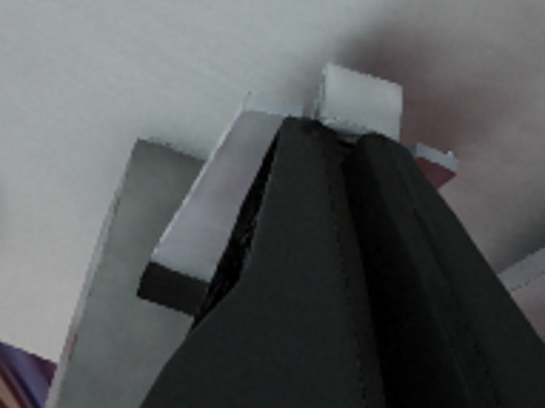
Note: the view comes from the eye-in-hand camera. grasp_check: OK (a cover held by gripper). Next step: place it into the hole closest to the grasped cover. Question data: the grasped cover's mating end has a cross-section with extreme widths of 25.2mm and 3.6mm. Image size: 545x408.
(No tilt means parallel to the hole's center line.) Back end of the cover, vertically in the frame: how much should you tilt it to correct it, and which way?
4°, up
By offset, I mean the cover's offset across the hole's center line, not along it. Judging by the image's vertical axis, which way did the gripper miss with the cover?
Up
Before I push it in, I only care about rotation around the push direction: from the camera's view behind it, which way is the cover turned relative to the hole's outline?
Counterclockwise
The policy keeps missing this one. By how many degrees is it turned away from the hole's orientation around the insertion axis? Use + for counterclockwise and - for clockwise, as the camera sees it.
3°
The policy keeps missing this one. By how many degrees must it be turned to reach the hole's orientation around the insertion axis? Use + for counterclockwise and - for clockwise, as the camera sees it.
-3°
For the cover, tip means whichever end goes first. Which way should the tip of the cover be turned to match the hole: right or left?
Left
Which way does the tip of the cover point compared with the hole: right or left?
Right
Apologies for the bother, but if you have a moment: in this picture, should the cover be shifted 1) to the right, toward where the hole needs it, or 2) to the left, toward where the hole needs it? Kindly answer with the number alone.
1
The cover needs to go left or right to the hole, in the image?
Right
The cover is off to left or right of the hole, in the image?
Left
